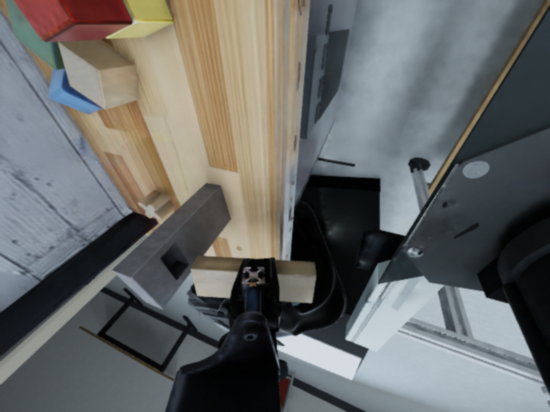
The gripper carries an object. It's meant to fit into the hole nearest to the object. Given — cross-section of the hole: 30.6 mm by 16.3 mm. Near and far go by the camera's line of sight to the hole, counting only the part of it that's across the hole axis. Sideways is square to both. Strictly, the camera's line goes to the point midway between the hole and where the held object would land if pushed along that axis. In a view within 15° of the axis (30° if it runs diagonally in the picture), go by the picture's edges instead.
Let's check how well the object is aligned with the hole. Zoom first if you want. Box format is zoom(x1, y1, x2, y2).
zoom(110, 130, 370, 390)
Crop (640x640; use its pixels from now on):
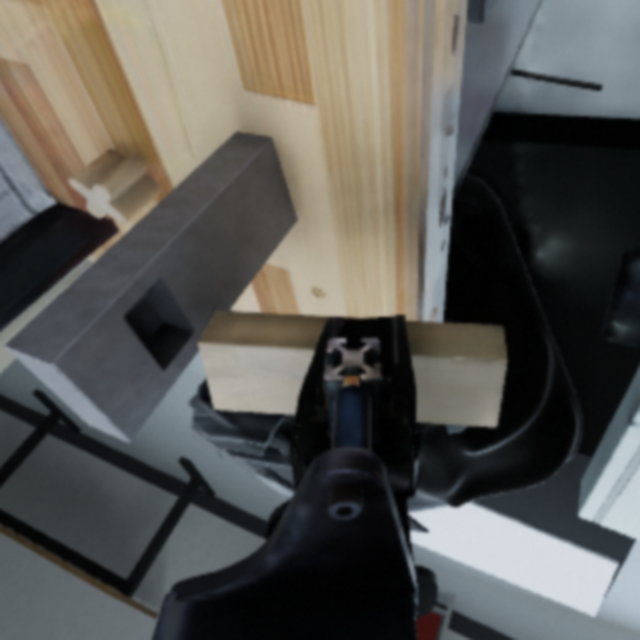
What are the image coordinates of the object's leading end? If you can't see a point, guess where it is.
(214, 360)
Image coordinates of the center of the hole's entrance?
(162, 325)
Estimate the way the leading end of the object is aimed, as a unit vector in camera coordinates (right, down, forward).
[-1.00, -0.05, 0.07]
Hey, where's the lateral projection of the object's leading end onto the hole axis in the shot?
(215, 342)
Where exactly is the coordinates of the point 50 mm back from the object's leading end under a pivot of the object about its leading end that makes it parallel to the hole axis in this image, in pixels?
(357, 409)
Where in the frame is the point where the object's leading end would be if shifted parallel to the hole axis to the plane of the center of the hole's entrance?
(162, 342)
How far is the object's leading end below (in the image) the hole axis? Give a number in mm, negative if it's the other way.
5
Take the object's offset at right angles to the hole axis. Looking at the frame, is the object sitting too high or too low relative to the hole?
Too low
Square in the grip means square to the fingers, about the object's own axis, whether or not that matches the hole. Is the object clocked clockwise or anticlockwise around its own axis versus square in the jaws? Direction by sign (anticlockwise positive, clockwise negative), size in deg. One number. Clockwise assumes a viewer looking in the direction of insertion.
-1
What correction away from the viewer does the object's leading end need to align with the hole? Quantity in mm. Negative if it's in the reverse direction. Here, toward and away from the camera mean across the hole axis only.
-3
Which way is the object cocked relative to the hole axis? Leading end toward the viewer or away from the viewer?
toward
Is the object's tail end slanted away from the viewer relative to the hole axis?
yes
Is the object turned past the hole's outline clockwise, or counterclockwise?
clockwise
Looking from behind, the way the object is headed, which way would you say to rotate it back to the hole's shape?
Counterclockwise.
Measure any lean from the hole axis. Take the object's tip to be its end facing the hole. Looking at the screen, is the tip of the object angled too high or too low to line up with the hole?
Too low
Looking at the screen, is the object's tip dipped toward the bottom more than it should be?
Yes
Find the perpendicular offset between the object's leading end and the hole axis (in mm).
6 mm
